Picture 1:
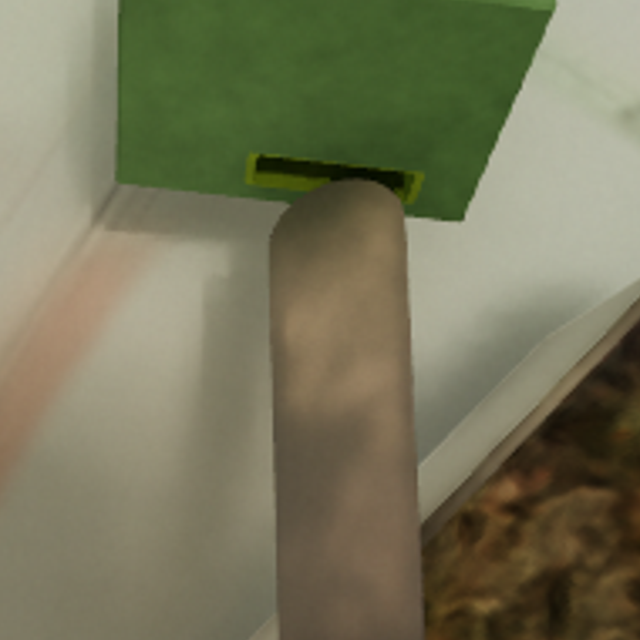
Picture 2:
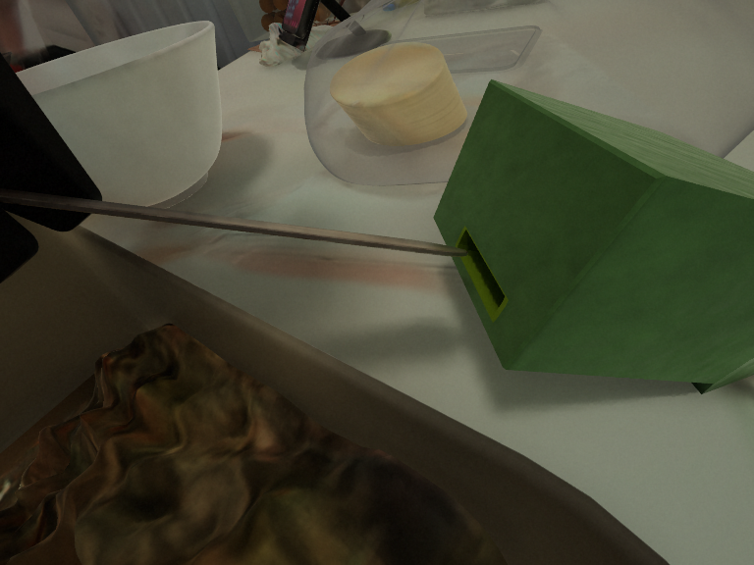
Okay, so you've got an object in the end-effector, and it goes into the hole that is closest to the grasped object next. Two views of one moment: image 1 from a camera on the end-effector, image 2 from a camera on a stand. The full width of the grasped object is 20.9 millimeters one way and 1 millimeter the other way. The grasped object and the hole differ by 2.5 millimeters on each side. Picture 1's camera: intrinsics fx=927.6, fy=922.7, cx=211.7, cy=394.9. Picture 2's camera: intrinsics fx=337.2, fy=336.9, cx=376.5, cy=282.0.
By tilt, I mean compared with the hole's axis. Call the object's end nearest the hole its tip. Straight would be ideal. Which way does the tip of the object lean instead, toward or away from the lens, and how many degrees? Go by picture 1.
Toward the lens, 2°

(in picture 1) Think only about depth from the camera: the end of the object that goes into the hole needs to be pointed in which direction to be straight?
Away from the camera

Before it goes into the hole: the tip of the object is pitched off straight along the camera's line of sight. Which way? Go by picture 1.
Toward the lens

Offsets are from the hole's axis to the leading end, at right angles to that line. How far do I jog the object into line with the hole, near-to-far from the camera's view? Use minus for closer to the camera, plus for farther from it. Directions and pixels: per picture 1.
+3.7 mm

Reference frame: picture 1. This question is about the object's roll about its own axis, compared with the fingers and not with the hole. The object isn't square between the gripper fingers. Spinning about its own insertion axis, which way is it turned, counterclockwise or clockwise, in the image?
counterclockwise

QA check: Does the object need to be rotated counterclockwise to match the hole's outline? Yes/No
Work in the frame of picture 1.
No

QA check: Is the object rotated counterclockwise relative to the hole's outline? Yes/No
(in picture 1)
Yes
